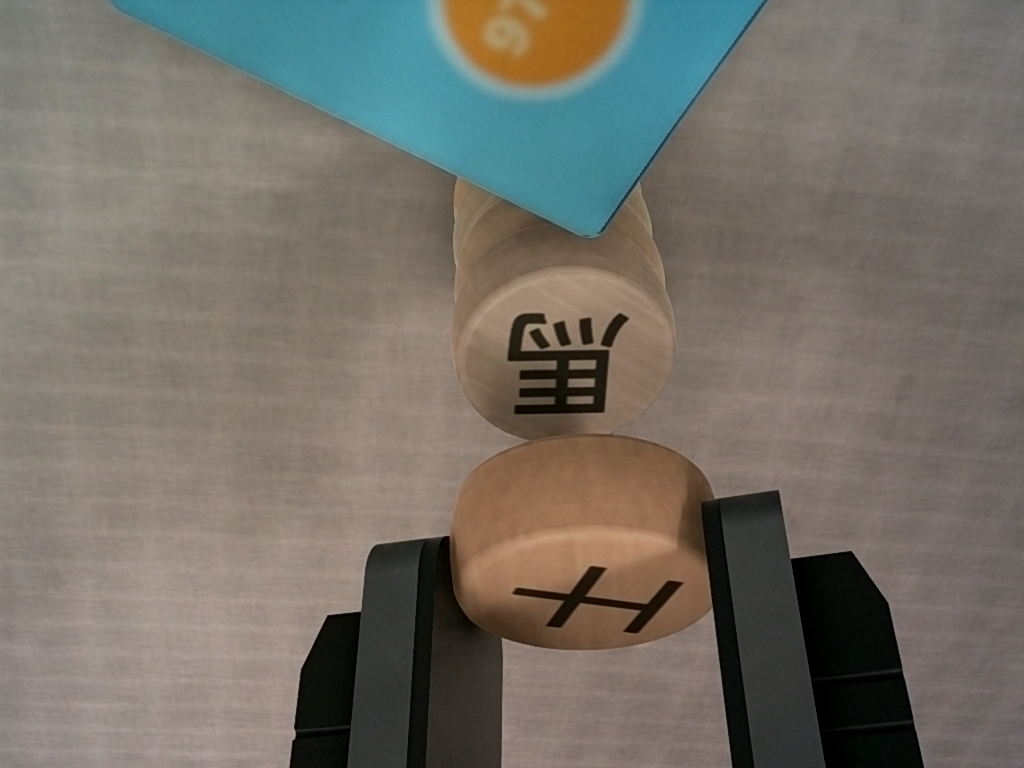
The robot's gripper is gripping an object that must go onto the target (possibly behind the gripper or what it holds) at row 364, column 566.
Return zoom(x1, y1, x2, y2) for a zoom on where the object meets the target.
zoom(340, 200, 880, 740)
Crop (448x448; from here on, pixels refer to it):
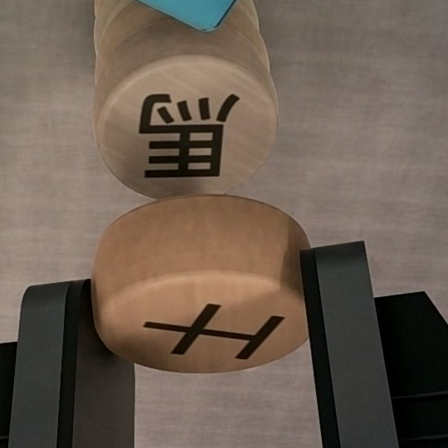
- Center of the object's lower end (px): (202, 248)
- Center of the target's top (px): (187, 136)
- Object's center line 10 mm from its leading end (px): (205, 327)
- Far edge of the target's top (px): (197, 205)
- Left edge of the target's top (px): (96, 148)
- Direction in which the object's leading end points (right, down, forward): [0.00, -0.81, 0.59]
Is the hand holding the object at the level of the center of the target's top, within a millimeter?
No
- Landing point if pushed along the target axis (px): (186, 135)
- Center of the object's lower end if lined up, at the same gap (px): (203, 248)
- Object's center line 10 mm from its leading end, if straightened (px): (210, 312)
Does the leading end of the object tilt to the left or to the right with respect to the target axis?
Right
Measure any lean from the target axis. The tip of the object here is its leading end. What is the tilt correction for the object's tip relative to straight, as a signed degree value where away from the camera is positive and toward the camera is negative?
+16°
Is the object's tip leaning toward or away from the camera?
It's leaning toward the camera.
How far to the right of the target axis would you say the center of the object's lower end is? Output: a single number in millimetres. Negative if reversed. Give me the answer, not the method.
0
